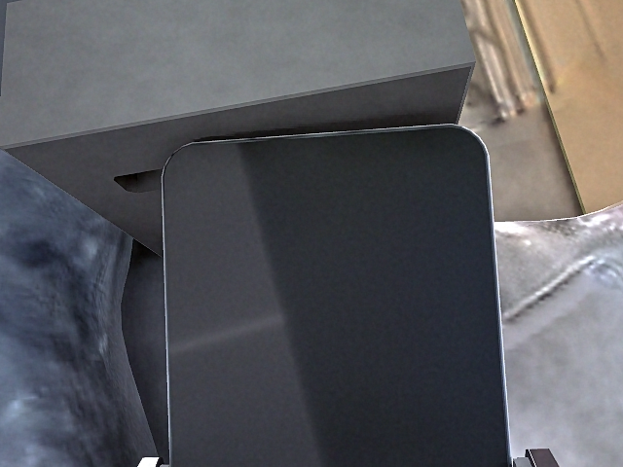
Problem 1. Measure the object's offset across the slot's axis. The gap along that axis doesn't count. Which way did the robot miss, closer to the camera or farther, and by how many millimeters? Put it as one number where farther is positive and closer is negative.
-17.6 mm
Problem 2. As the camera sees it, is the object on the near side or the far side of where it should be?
the near side
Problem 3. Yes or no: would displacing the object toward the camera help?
No
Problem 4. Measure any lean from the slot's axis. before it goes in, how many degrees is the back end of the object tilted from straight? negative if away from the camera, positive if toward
-14°
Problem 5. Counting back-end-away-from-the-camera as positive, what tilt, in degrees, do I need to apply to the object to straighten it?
-14 degrees
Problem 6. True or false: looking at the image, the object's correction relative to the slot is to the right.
False
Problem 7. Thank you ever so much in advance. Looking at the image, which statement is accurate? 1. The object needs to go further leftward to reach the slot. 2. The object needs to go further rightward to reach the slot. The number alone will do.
1
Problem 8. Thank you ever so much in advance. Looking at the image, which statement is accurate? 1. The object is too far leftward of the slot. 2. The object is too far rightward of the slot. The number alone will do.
2
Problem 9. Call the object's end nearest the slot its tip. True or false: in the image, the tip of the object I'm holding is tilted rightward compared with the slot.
True
